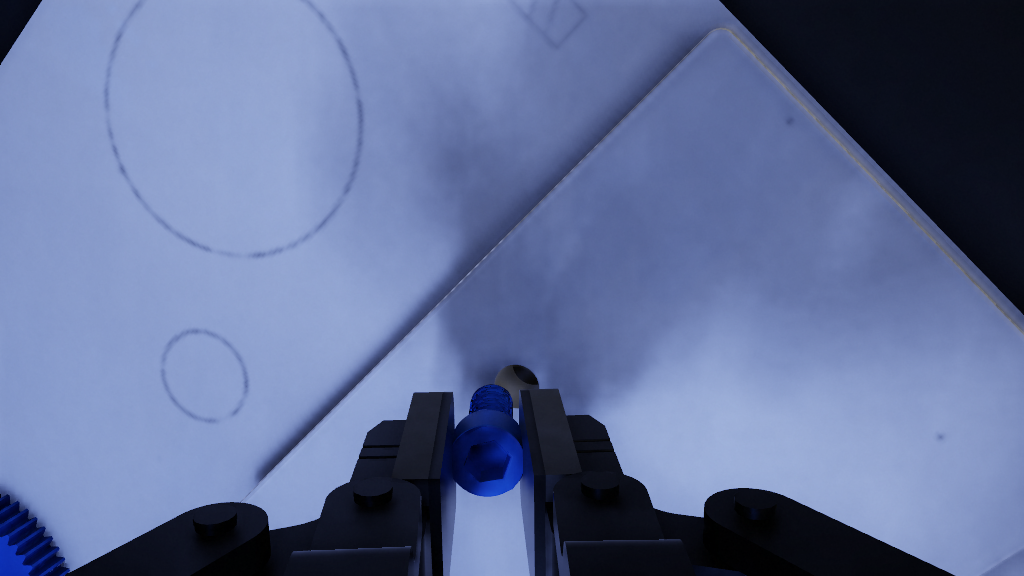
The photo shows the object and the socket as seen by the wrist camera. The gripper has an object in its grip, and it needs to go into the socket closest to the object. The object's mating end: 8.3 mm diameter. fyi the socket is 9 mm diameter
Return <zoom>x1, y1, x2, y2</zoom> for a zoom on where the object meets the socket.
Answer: <zoom>370, 320, 550, 500</zoom>
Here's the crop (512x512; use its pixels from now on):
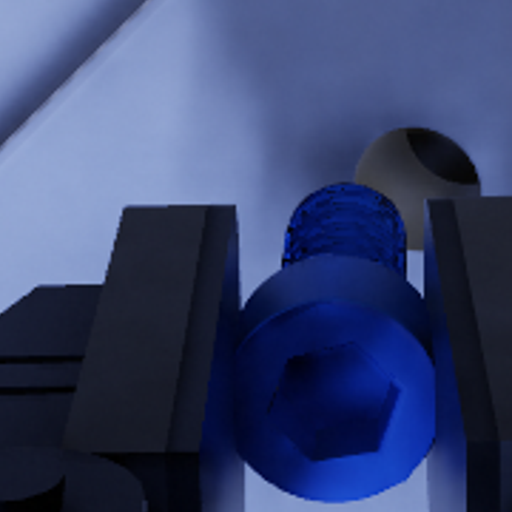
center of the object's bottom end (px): (346, 237)
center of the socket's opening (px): (417, 190)
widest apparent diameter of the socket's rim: 129 px
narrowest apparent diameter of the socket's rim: 115 px
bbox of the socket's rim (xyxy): [355, 128, 479, 250]
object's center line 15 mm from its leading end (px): (338, 319)
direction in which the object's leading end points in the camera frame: [0.01, -0.22, 0.97]
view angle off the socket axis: 25°
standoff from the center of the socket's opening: 3.8 mm
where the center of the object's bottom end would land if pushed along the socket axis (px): (360, 218)
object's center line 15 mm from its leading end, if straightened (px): (282, 320)
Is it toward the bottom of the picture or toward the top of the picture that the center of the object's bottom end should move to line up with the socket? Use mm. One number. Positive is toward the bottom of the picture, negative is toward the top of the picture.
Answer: -2.5
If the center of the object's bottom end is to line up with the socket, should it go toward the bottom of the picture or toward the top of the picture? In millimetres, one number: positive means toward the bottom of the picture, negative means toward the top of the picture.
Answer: -2.5
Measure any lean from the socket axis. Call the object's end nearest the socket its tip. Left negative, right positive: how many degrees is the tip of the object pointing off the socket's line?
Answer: -14°
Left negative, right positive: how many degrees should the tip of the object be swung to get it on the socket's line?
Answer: 14°
